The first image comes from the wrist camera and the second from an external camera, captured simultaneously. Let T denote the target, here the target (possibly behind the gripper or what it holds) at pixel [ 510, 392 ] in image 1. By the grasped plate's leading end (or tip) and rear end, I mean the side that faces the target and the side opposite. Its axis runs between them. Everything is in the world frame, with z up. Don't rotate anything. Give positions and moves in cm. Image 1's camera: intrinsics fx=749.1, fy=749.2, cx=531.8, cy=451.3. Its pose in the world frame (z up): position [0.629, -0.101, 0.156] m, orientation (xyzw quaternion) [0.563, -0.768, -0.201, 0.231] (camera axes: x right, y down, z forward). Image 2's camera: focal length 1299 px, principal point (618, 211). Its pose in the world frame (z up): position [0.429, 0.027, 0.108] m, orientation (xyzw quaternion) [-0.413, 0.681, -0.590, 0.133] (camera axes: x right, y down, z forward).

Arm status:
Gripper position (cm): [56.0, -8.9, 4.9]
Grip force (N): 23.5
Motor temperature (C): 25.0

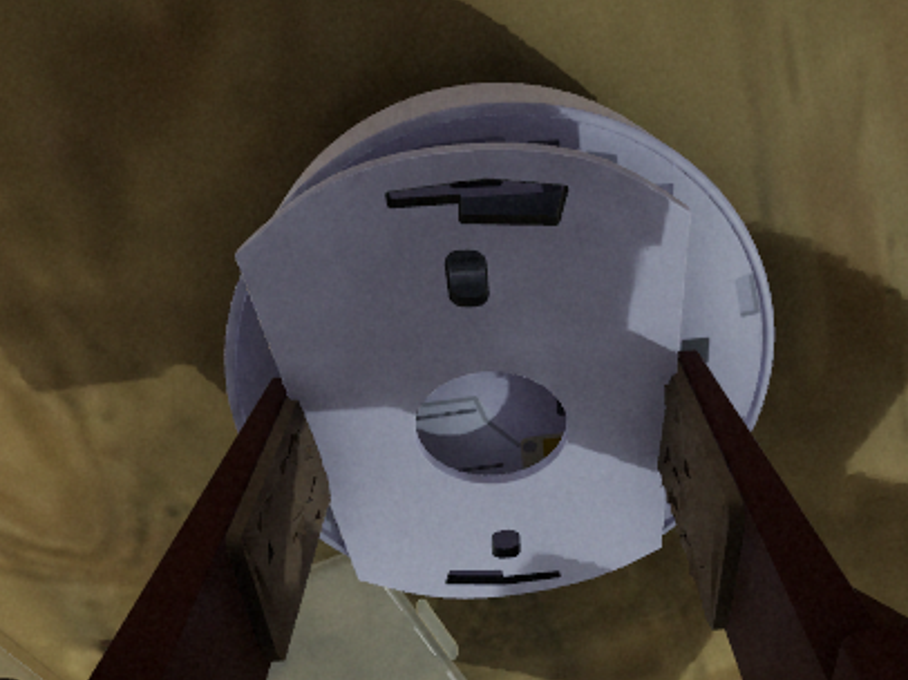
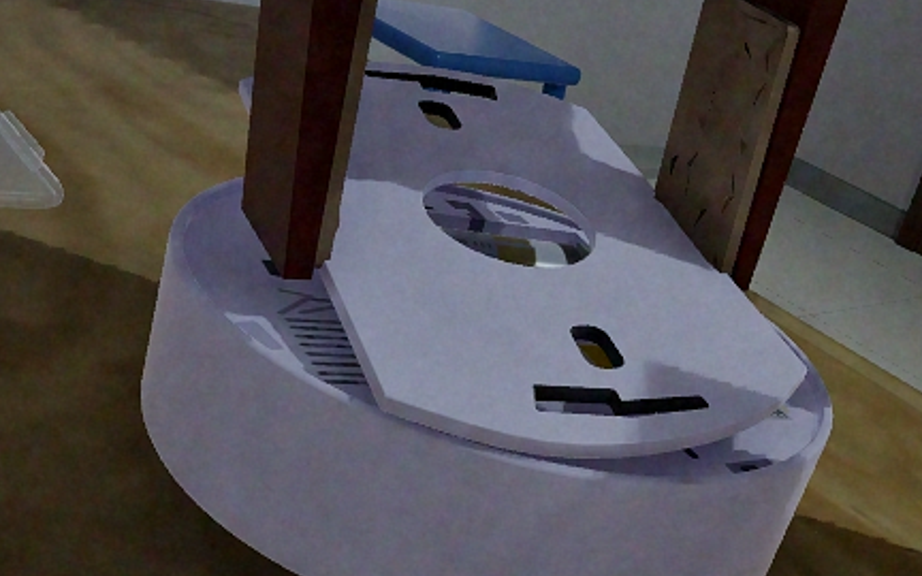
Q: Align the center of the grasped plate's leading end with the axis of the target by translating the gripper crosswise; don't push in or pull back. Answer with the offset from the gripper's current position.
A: [-0.2, -0.4, 0.0]
